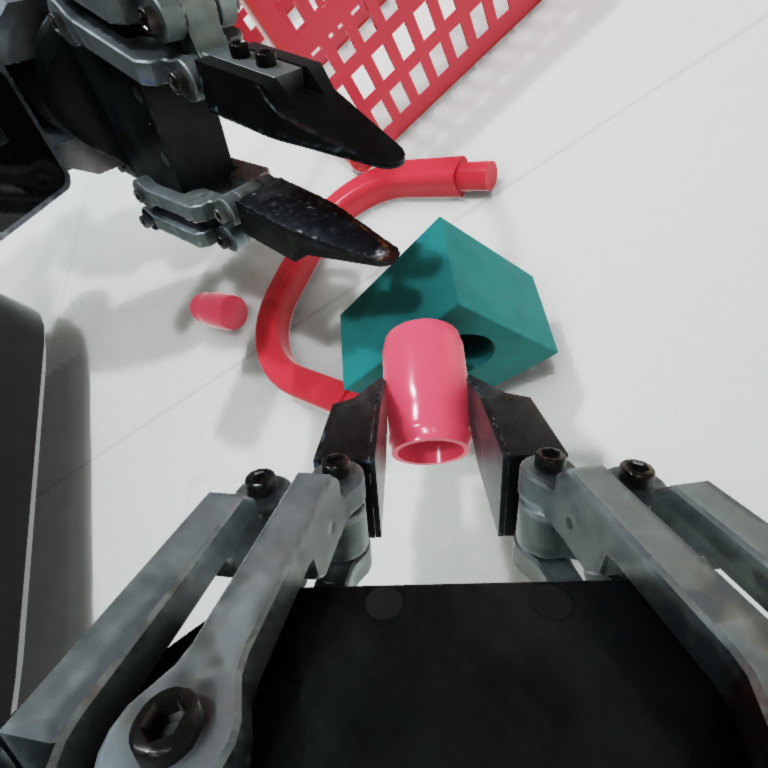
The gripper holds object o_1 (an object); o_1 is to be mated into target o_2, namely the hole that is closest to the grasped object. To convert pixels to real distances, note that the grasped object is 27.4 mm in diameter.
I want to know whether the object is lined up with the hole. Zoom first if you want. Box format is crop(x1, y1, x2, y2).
crop(300, 270, 550, 520)
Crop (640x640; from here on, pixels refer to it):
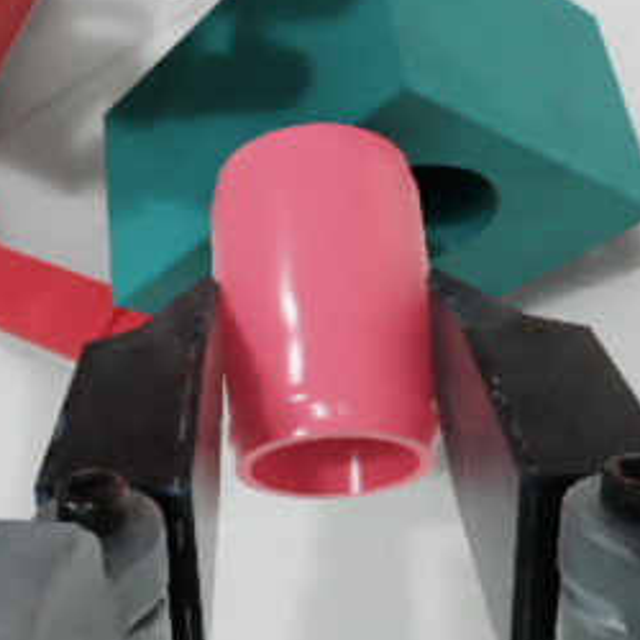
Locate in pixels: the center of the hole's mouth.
(403, 219)
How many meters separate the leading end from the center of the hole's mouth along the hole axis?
0.002 m
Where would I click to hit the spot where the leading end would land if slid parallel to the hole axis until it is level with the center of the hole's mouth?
(310, 164)
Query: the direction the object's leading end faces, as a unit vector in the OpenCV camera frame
[-0.02, -0.87, 0.48]
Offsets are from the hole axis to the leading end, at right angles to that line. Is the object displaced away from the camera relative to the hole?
No
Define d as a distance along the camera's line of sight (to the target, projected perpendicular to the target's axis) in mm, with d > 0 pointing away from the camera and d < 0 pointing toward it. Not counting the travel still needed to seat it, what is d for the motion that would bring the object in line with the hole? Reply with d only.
19
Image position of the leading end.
(311, 174)
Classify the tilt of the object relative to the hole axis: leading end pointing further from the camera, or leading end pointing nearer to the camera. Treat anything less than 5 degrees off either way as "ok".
ok
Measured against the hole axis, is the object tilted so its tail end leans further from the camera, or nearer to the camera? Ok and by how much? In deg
nearer, 2 degrees
